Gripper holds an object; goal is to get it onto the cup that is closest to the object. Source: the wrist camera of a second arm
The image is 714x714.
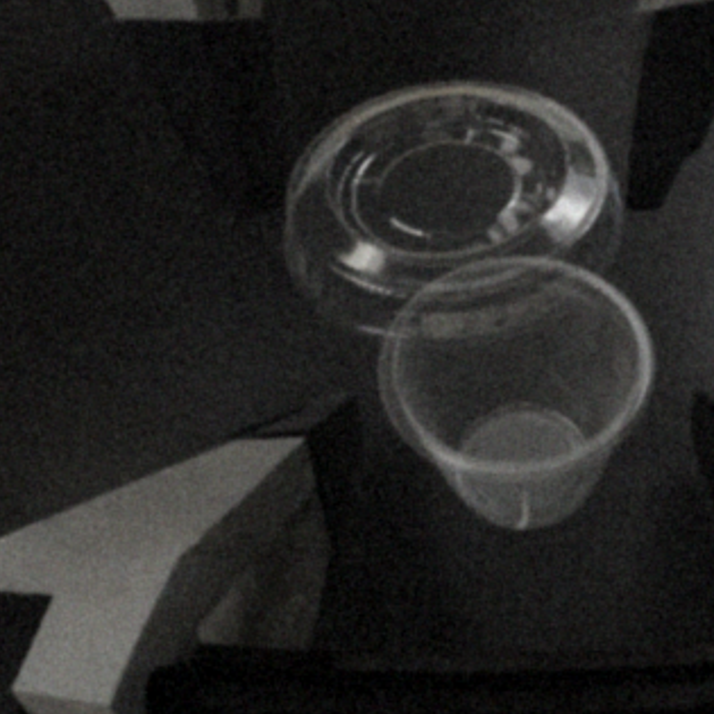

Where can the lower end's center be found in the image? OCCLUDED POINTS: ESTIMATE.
(451, 211)

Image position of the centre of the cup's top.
(515, 355)

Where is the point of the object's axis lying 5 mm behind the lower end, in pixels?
(448, 184)

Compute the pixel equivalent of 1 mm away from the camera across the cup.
5.1

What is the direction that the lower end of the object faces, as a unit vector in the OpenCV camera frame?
[0.00, 0.65, 0.76]

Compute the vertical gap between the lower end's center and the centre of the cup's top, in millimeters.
27 mm

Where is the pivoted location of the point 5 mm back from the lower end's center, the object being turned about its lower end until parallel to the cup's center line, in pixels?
(448, 184)

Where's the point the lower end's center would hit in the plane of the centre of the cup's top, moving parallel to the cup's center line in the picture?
(468, 332)

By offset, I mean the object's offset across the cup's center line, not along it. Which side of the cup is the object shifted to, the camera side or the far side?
The far side, 6 mm.

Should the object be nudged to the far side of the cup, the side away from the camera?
No

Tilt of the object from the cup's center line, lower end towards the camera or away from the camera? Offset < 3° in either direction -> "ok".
ok
